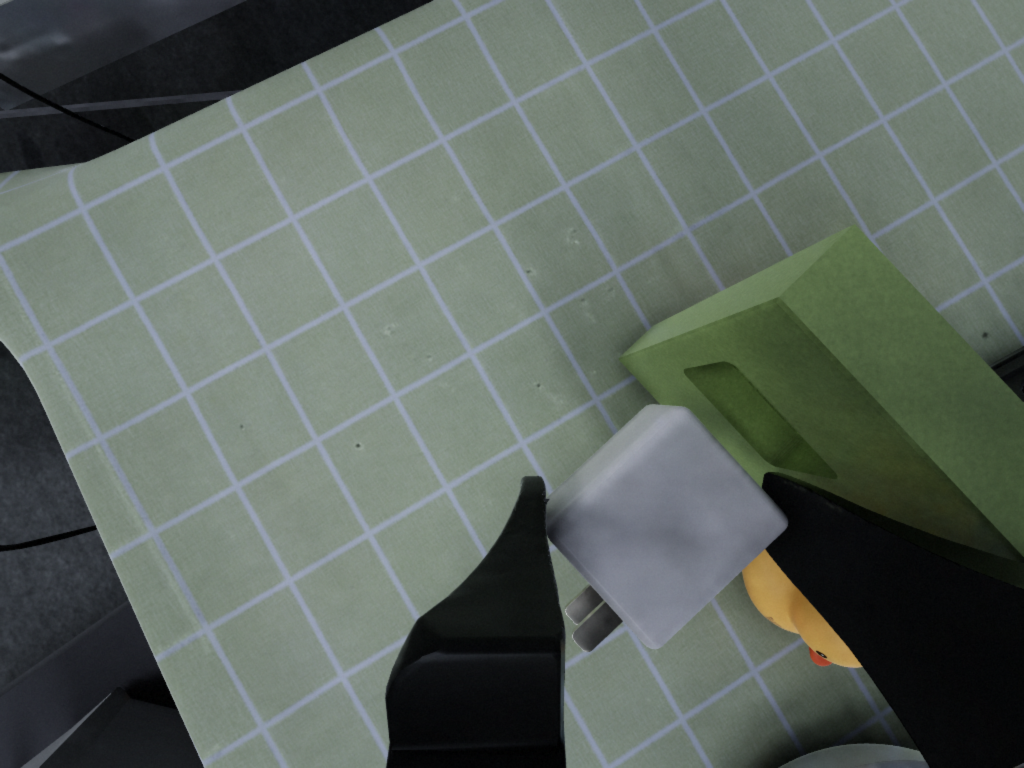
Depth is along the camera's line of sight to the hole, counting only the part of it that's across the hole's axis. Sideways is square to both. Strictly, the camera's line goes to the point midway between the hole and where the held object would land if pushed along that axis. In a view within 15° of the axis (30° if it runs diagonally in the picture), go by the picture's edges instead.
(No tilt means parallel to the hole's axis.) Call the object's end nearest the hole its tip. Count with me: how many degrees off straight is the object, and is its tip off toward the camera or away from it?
2 degrees, toward the camera.

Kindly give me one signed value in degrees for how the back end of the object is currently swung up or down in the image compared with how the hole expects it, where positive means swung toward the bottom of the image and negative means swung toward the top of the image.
-2°

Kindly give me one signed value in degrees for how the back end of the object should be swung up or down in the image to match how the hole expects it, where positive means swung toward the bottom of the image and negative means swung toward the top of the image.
+2°

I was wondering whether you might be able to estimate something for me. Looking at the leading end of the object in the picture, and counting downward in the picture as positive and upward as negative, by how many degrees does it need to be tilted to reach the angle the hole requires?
-2°

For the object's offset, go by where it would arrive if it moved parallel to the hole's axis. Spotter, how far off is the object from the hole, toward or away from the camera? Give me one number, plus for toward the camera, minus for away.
+4.1 mm
